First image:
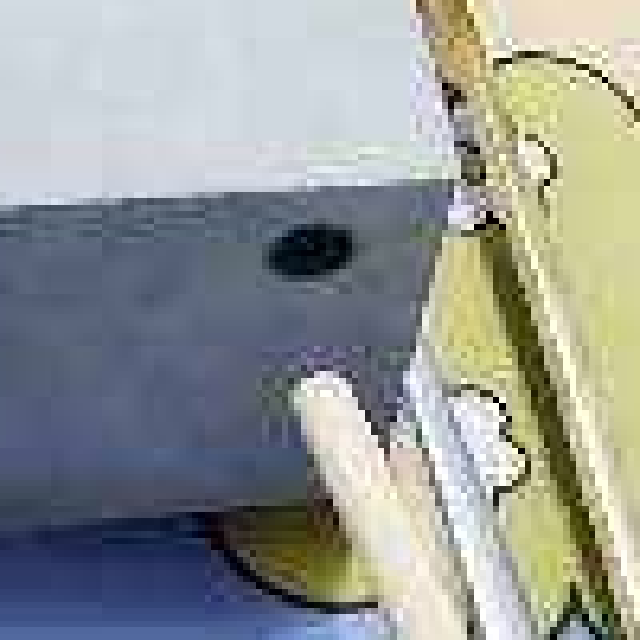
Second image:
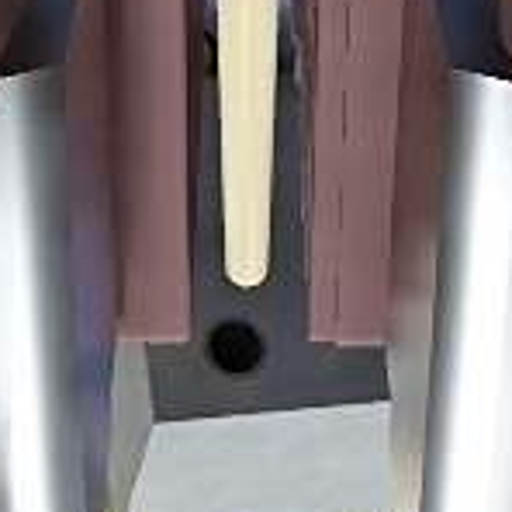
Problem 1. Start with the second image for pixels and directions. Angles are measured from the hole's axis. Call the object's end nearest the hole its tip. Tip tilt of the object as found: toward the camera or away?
As found, the tip is tilted 6° away from the camera.
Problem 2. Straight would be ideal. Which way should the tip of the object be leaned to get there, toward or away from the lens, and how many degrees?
Toward the lens, 6°
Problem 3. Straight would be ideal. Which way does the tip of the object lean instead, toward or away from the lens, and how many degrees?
Away from the lens, 6°
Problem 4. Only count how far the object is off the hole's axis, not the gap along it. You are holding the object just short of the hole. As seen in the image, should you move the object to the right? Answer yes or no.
Yes
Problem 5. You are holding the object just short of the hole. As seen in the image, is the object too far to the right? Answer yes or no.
No
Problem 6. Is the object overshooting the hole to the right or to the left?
left
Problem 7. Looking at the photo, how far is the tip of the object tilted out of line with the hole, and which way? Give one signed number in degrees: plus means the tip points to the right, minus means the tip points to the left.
8°
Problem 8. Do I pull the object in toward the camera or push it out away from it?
Pull it in toward the camera, 5.8 mm.
